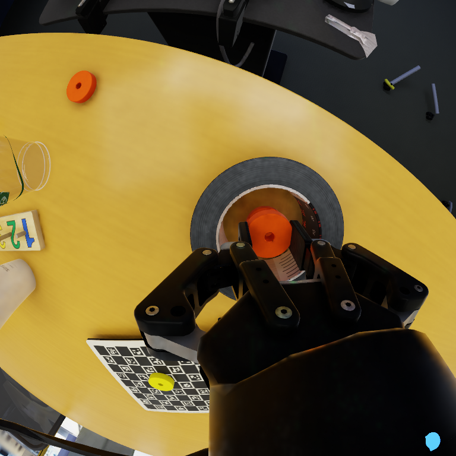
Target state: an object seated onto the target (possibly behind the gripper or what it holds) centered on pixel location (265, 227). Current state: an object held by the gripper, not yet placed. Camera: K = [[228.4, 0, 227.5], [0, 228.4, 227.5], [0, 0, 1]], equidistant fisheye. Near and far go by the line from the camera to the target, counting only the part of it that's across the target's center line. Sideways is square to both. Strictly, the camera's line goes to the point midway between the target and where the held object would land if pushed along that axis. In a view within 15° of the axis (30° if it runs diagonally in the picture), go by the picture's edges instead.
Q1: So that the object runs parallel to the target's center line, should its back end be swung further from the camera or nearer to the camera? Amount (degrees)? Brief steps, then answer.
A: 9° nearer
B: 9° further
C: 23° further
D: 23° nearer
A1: If it were straight, the object would be seen about 18° from end-on
It's seen about 27° from end-on
Its back end leans 27 - 18 = 9° further from the camera, so its leading end points nearer to the camera
So: A

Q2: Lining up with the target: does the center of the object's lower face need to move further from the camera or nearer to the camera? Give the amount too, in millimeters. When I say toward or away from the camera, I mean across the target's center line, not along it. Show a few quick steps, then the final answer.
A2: Leading end at (267, 231), target at (265, 227)
Gap along the axis ≈ 28.0 mm
Pushed straight on, it lands at (263, 222)
Its miss has a component of 5.6 px nearer to the camera
Scale that way ≈ 1.08 px/mm
Offset = 5.6 / 1.08 = 5.2 mm
So: Further, 5.2 mm

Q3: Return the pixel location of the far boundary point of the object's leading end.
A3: (275, 249)

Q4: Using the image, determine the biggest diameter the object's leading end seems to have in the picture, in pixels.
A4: 47 px

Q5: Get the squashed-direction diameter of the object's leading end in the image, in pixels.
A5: 42 px

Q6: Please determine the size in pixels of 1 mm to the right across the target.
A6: 1.1

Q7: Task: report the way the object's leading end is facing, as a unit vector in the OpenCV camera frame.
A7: [-0.01, -0.41, 0.91]
